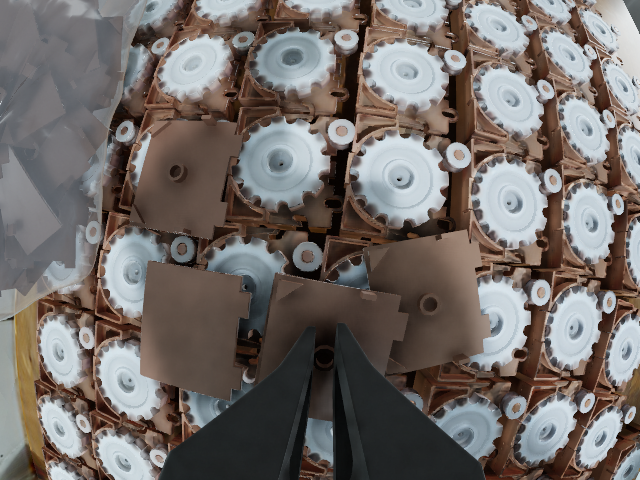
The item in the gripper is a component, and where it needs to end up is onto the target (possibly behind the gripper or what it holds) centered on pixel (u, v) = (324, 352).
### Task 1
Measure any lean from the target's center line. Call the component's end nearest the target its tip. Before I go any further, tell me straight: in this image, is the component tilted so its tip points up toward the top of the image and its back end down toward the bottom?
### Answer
Yes

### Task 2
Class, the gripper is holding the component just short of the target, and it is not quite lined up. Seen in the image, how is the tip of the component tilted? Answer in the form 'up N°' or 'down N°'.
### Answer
up 4°
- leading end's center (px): (330, 356)
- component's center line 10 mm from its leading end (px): (331, 365)
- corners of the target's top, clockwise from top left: (274, 270), (402, 296), (371, 423), (250, 399)
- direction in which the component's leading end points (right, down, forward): [0.02, 0.04, 1.00]

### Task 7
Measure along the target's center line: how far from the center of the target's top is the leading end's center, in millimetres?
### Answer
Hard to tell from nearly end-on: roughly 0 to 12 mm. A look from the side would help.
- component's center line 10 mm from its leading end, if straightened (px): (330, 363)
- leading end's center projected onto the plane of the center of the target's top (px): (331, 352)
